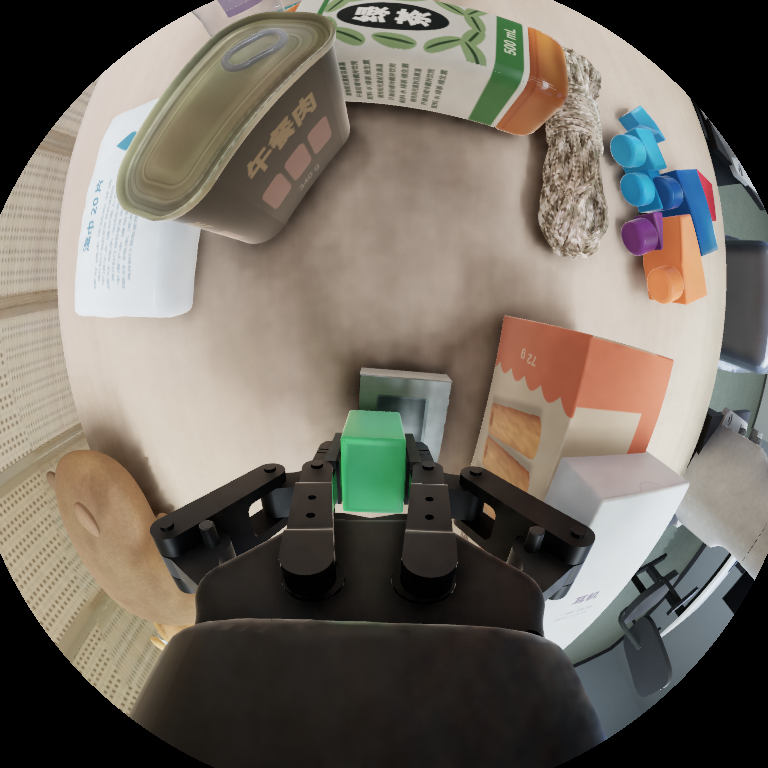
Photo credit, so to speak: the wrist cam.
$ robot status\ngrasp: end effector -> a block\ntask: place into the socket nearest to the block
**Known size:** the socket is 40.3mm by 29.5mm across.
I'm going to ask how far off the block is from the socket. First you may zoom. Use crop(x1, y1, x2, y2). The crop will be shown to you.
crop(280, 330, 470, 520)
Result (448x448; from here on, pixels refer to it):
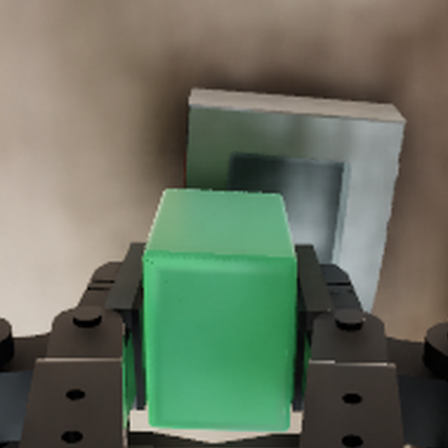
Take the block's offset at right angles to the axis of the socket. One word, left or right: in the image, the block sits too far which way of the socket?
left
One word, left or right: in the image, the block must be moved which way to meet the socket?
right
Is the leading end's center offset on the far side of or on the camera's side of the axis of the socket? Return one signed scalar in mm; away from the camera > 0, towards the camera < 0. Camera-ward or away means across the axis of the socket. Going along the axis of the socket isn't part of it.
5.5
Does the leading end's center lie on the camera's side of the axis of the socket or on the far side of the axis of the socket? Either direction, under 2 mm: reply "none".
far side
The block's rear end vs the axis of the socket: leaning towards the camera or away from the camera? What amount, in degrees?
towards, 5°
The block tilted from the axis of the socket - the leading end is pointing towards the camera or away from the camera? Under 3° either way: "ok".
away
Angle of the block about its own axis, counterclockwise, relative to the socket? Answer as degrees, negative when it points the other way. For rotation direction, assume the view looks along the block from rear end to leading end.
3
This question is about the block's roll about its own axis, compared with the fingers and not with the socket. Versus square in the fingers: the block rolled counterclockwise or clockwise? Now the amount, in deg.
clockwise, 1°
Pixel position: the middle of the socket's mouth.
(284, 234)
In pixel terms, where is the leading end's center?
(222, 266)
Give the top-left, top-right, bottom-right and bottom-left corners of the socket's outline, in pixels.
(229, 151), (355, 161), (332, 307), (217, 301)
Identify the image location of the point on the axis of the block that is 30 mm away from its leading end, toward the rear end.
(221, 326)
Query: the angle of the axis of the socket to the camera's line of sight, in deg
27°
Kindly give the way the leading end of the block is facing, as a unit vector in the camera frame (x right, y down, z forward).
[-0.02, -0.21, 0.98]
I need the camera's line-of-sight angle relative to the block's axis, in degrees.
24°
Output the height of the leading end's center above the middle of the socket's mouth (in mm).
4.6 mm
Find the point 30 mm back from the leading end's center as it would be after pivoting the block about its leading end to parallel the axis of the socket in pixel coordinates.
(219, 338)
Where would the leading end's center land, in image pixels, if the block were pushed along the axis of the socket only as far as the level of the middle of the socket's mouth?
(223, 257)
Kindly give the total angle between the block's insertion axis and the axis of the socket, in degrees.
6°
